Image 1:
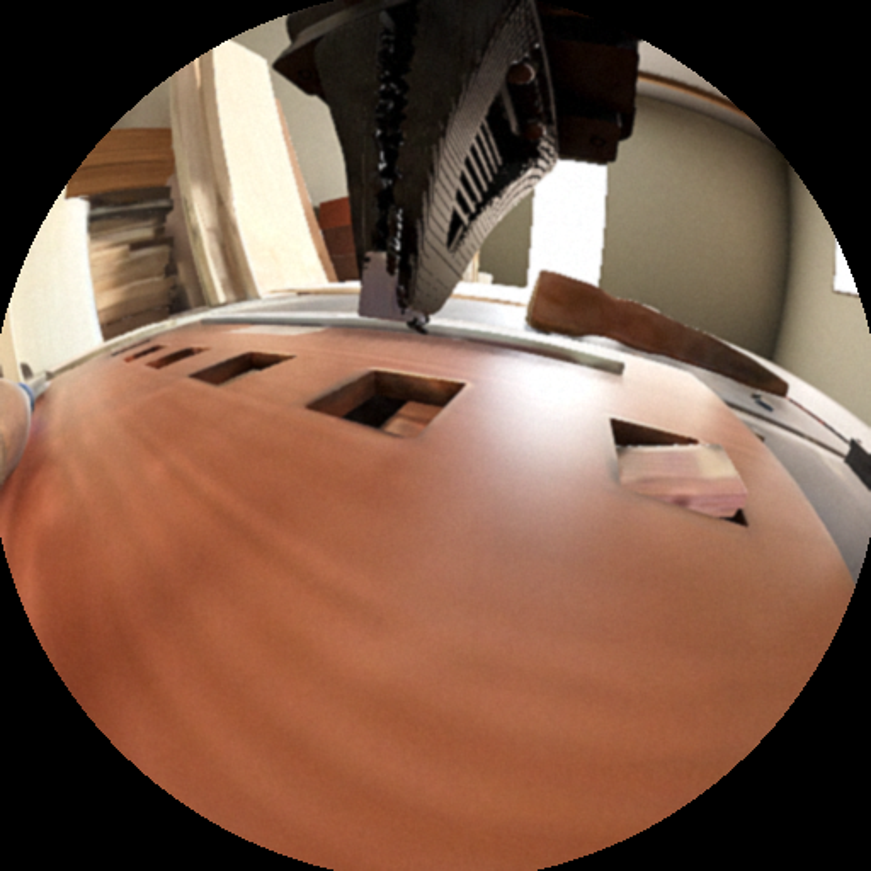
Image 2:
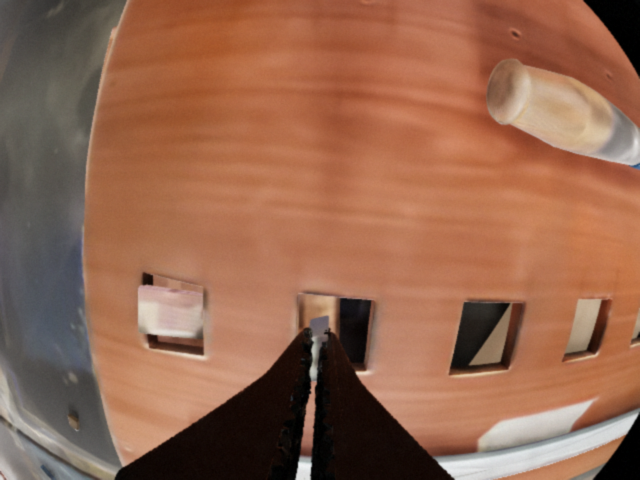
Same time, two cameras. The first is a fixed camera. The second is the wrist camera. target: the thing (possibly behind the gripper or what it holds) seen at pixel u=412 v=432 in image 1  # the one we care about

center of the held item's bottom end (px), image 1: (396, 321)
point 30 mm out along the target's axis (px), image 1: (414, 316)
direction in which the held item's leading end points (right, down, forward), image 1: [-0.13, 0.94, 0.32]
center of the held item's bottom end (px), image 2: (317, 337)
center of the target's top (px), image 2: (318, 326)
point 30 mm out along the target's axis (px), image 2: (315, 357)
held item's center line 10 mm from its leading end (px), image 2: (315, 355)
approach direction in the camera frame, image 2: [0.03, -0.08, 1.00]
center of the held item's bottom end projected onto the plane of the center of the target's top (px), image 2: (320, 310)
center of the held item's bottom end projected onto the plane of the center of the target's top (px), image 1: (396, 445)
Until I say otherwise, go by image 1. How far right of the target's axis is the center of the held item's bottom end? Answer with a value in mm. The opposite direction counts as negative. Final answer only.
-3.9
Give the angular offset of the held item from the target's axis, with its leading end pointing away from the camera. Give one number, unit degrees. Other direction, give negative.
-10
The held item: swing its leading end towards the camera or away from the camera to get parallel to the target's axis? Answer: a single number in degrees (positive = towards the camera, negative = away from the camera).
-10
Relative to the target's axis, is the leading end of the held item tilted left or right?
left
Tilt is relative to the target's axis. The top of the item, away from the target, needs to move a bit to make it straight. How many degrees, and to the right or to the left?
6° to the left
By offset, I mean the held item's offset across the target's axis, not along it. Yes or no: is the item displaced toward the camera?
Yes
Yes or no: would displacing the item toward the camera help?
No
